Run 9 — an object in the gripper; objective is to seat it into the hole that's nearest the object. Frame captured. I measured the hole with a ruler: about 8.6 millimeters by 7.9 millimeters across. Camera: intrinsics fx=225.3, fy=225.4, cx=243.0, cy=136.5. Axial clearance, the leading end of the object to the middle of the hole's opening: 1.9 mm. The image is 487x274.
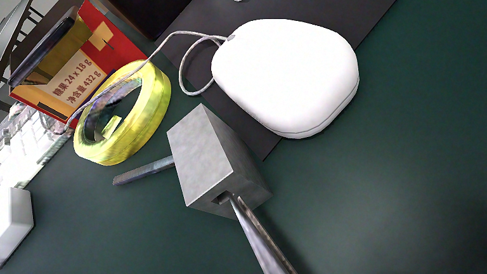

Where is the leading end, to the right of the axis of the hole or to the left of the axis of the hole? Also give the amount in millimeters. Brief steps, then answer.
Leading end at (234, 196), hole at (223, 198)
Gap along the axis ≈ 1.9 mm
Pushed straight in, it lands at (233, 192)
Its miss has a component of 11.2 px right
Scale that way ≈ 2.35 px/mm
Offset = 11.2 / 2.35 = 4.8 mm
Answer: right, 4.8 mm

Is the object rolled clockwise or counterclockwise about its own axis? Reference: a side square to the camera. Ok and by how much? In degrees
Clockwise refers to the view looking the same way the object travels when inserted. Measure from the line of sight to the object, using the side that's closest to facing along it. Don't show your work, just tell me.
counterclockwise, 29°

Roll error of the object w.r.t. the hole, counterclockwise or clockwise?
counterclockwise

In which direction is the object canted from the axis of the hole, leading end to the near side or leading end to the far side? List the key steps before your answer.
If it were straight, the object would be seen about 63° from end-on
It's seen about 58° from end-on
Its rear end leans 63 - 58 = 5° to the near side, so its leading end points to the far side
Answer: far side

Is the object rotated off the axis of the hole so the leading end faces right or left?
left
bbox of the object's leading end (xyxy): [227, 193, 241, 198]
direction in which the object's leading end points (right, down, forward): [-0.47, -0.56, 0.68]
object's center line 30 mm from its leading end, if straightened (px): (266, 269)
